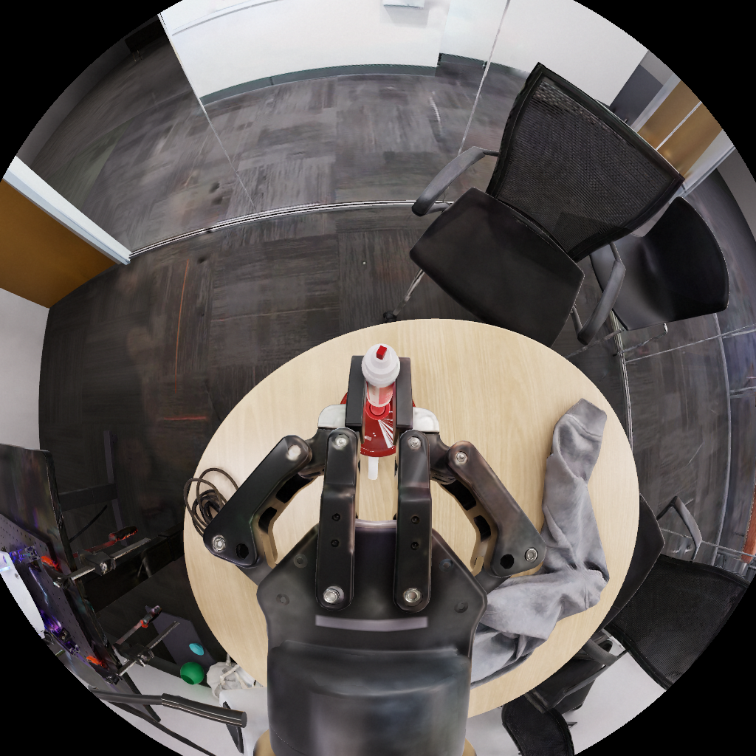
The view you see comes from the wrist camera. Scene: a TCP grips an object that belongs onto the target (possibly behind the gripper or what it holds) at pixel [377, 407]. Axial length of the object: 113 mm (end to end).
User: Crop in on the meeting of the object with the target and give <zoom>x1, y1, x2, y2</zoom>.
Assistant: <zoom>330, 350, 430, 450</zoom>
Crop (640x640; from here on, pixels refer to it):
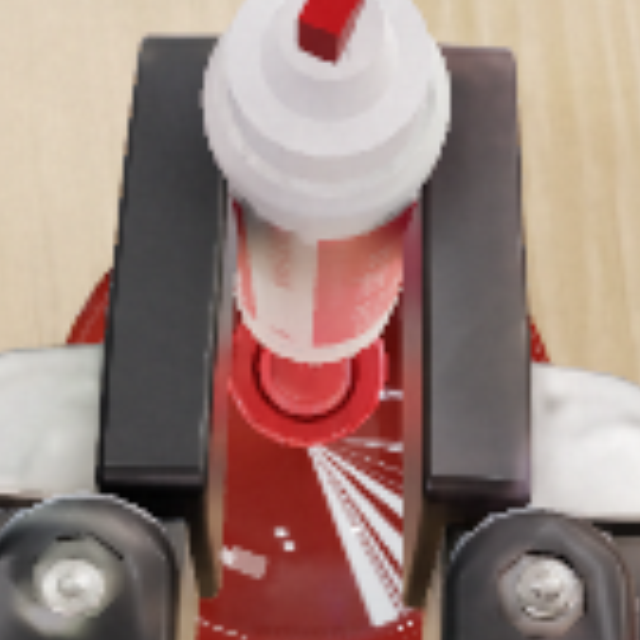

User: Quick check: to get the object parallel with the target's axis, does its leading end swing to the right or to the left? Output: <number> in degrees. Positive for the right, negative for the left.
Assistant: -0.6

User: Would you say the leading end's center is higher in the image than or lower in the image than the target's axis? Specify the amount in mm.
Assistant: Higher, 9.1 mm

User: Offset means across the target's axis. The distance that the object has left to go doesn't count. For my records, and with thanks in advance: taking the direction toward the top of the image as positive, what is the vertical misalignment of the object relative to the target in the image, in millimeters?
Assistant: +9.1 mm

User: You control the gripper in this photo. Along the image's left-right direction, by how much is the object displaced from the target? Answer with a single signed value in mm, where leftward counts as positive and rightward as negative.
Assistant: -0.9 mm

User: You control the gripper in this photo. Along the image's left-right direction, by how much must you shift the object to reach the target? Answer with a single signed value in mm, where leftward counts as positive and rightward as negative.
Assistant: +0.9 mm

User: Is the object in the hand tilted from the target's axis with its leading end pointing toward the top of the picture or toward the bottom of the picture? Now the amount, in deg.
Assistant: Down, 3.5°

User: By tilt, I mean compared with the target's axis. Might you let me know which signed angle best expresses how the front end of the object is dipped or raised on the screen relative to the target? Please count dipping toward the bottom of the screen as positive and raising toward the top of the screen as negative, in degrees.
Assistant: +3.5°
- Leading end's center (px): (315, 286)
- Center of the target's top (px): (307, 365)
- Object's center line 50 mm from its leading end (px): (319, 204)
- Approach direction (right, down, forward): [-0.01, 0.14, 0.99]
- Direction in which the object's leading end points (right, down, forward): [0.00, 0.20, 0.98]

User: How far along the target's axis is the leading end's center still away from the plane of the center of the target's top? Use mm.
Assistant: Unclear when looking along the axis: probably 0 to 7 mm. A side view would settle it.
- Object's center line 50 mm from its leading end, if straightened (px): (325, 239)
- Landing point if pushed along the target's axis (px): (315, 287)
